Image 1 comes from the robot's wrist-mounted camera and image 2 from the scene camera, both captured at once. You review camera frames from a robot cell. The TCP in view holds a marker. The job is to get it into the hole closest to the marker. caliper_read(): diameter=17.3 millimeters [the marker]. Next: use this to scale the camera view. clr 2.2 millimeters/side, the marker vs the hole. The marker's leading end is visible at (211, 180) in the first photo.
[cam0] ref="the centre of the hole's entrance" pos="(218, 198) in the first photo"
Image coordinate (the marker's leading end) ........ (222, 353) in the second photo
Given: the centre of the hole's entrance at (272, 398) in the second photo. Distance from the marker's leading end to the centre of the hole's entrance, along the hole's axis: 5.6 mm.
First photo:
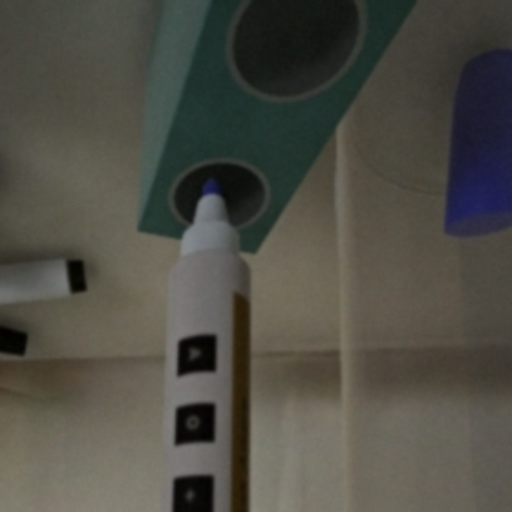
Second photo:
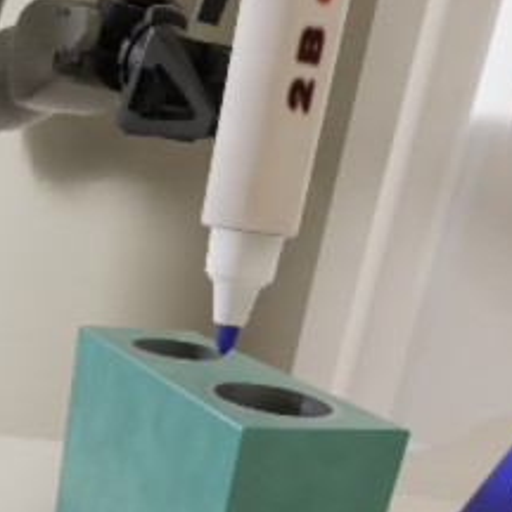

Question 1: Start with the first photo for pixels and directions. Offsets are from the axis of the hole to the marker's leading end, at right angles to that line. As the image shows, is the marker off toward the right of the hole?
No
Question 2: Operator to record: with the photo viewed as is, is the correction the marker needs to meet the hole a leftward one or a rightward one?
Rightward
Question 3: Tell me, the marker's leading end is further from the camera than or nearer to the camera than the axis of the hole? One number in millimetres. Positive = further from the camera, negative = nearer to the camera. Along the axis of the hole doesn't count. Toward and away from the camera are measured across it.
-12
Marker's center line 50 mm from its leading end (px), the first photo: (207, 392)
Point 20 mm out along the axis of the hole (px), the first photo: (216, 273)
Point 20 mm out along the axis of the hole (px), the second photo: (296, 290)
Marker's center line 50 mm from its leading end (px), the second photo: (280, 70)
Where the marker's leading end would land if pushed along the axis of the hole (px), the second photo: (217, 381)
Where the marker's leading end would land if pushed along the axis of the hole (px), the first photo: (212, 158)
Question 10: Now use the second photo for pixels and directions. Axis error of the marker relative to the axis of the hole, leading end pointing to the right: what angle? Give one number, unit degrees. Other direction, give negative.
0
